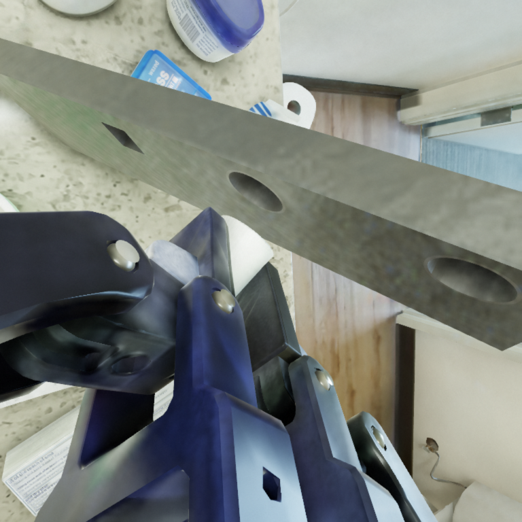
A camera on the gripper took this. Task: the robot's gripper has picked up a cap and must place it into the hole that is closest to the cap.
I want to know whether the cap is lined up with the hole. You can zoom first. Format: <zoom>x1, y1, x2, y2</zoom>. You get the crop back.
<zoom>220, 140, 370, 290</zoom>
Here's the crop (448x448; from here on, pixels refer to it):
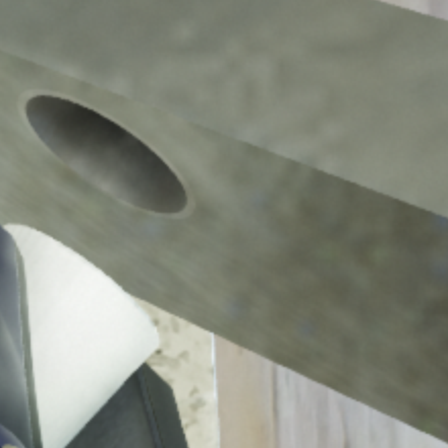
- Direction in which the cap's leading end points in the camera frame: [0.59, -0.79, 0.18]
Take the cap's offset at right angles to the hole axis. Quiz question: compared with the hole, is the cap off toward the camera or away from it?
Toward it
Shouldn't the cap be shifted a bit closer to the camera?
No
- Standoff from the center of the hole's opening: 14.1 mm
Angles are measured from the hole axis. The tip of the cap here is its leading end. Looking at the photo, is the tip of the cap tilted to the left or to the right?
To the right.
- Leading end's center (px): (83, 283)
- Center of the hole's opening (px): (105, 157)
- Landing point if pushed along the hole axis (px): (157, 168)
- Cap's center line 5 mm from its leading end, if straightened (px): (56, 325)
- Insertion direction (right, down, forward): [0.52, -0.83, 0.19]
